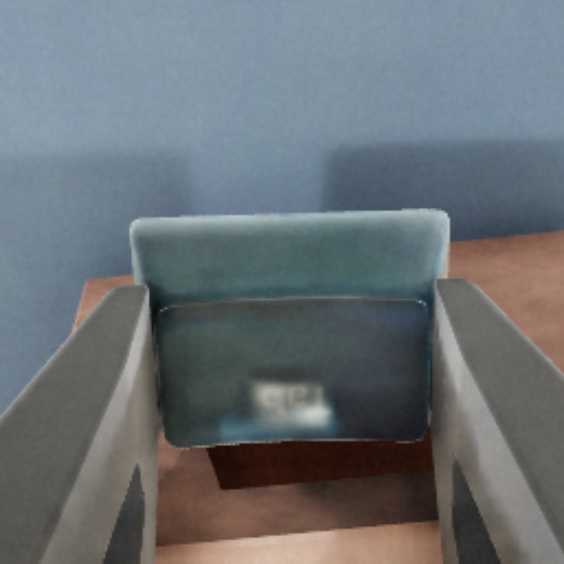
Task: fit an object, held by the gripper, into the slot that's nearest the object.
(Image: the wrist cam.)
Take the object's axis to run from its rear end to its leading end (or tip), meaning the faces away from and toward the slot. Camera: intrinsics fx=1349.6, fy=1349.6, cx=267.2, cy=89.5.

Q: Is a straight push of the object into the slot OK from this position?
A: Not yet. Tilt the object's rear end 5 deg left and 3 deg away from the camera, pivoting on its leading end. Move the object 5.2 mm right and 3.1 mm away from the camera. Then push it straight in.
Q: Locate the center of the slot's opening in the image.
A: [355, 436]
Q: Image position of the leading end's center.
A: [295, 416]
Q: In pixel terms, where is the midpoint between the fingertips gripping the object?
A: [292, 338]
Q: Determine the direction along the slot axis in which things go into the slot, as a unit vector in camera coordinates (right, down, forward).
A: [0.11, 0.93, 0.34]
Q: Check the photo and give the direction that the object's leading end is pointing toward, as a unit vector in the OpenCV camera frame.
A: [0.03, 0.92, 0.38]
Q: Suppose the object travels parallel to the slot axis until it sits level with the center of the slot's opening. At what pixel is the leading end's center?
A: [300, 462]
